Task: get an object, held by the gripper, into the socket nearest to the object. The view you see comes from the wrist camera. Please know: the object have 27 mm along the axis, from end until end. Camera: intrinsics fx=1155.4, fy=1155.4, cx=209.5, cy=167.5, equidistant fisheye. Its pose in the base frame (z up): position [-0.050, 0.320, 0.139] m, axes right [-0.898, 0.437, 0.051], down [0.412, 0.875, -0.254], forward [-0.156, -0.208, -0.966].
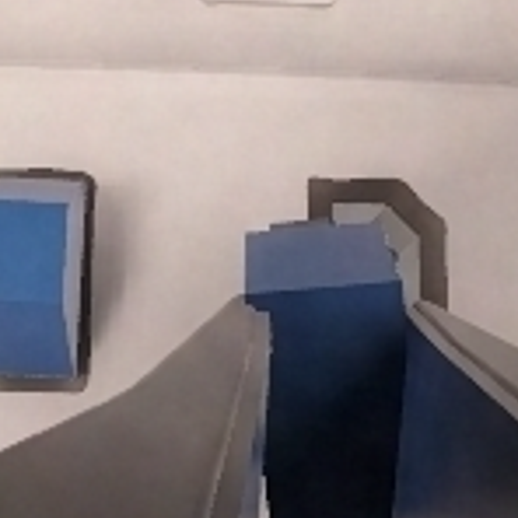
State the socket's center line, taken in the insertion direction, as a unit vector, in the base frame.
[0.00, 0.00, -1.00]

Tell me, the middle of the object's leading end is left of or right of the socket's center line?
left

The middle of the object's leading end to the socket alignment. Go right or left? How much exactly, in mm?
right, 8.5 mm

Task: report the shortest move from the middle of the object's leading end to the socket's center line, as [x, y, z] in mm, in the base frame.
[-9.2, 0.4, 0.0]

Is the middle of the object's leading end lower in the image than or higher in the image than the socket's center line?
lower

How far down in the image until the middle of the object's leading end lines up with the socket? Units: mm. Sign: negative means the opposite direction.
-3.7

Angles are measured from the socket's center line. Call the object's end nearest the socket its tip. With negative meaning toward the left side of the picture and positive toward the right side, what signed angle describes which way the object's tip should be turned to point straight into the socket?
-5°

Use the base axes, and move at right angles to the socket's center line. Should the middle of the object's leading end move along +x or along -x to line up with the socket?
-x

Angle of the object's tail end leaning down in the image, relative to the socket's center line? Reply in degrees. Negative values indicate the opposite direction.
+28

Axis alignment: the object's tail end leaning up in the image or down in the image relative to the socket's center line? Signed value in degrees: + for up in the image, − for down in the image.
-28

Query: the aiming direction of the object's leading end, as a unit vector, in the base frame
[-0.28, -0.38, -0.88]

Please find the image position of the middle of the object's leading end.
(317, 301)

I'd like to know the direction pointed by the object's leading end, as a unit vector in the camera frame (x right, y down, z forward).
[0.04, -0.22, 0.97]

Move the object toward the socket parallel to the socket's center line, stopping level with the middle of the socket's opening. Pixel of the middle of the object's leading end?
(300, 318)
